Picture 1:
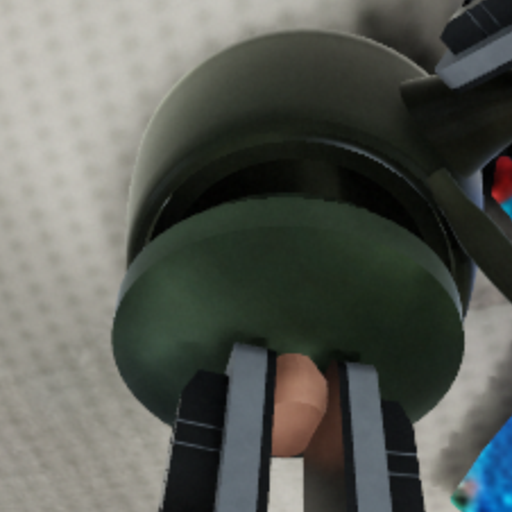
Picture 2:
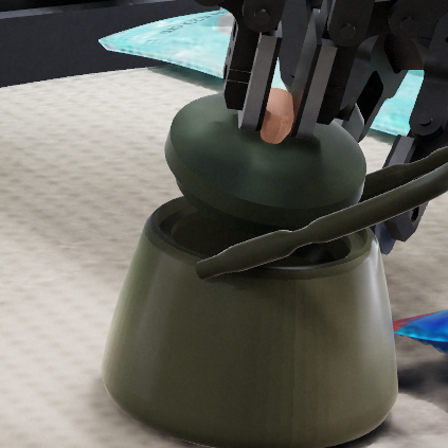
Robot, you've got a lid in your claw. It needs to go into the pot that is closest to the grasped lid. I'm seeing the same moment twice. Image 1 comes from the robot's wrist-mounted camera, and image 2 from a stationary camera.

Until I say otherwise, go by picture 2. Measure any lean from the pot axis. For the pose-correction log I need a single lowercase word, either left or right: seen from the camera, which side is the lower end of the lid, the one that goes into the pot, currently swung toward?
left

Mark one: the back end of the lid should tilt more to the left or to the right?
left

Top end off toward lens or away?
toward

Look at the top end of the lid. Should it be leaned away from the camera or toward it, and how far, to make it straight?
Away from the camera, 14 degrees

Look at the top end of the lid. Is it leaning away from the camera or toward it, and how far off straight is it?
Toward the camera, 14 degrees

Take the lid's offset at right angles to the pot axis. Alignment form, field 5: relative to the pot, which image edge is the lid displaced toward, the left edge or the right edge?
Left edge

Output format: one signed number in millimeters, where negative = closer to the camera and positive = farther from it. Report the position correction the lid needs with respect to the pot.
-4

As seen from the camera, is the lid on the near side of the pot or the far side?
far

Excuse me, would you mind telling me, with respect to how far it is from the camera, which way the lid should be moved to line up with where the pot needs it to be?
Nearer the camera
